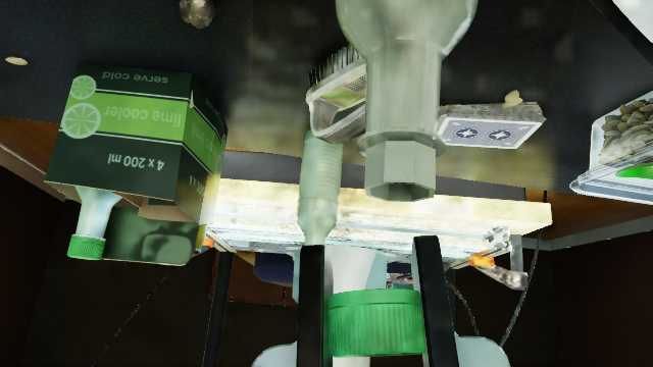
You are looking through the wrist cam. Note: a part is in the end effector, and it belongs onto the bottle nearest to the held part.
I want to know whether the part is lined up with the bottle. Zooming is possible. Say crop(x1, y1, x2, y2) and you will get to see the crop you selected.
crop(210, 117, 460, 367)
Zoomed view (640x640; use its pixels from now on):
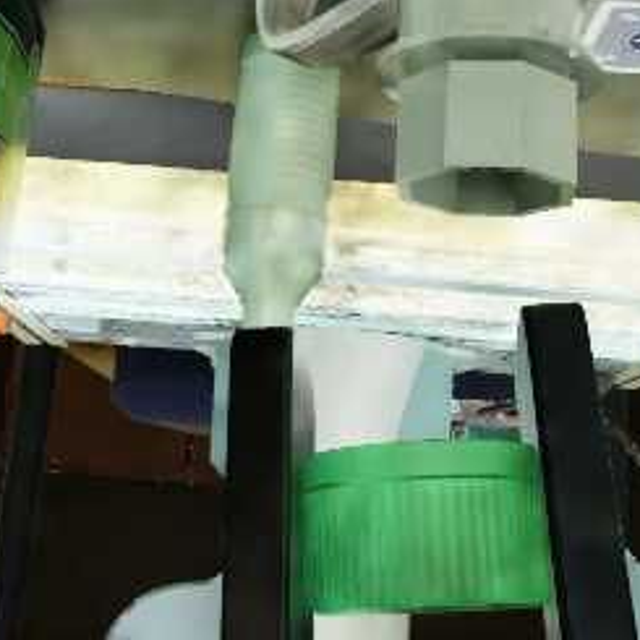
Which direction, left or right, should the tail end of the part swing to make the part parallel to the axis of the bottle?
left
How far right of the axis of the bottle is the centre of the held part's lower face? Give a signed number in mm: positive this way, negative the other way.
-6.3
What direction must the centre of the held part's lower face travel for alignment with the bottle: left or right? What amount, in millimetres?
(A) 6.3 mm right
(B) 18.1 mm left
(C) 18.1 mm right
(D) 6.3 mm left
A
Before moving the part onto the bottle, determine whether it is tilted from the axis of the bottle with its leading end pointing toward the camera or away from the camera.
away
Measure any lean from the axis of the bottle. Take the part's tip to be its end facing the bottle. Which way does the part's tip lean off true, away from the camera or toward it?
Away
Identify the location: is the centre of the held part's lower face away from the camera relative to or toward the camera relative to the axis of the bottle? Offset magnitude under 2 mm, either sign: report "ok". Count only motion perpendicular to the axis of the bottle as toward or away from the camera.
away
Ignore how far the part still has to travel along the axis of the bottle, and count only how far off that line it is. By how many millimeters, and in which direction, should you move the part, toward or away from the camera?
4.0 mm toward the camera
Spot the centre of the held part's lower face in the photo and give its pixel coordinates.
[417, 455]
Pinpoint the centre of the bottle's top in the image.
[484, 193]
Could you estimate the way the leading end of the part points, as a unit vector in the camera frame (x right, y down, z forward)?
[-0.04, -0.93, 0.37]
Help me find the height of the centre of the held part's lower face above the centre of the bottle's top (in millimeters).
29.2 mm
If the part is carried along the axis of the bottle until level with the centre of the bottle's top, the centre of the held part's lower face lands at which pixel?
[429, 200]
